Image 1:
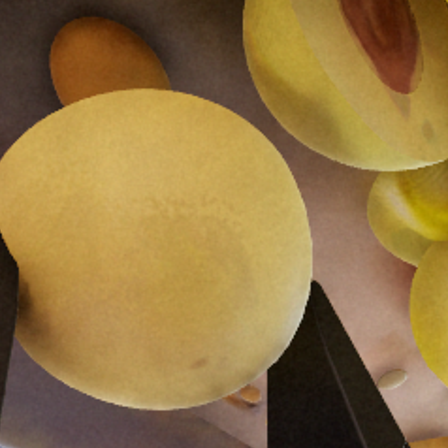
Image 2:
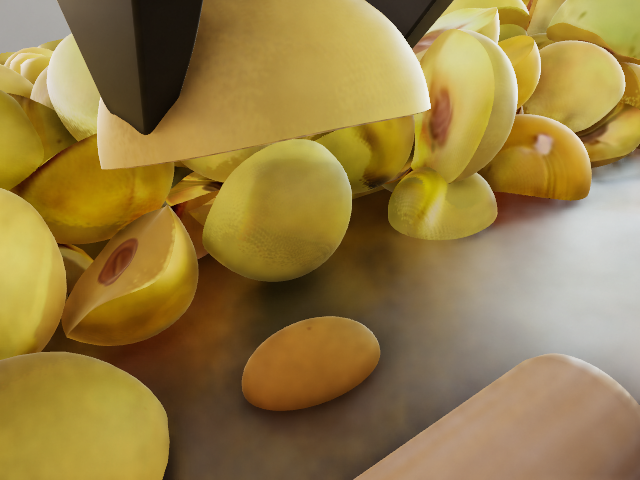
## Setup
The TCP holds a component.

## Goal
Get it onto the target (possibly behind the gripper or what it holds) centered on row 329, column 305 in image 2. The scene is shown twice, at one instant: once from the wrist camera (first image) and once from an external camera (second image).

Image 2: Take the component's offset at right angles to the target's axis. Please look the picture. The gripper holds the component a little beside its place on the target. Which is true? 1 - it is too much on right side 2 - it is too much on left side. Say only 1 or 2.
1
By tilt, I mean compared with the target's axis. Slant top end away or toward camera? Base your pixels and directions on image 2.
toward
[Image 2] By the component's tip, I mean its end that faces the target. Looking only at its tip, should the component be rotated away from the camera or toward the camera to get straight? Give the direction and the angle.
Away from the camera, 5°
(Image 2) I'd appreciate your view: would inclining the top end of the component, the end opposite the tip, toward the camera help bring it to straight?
Yes
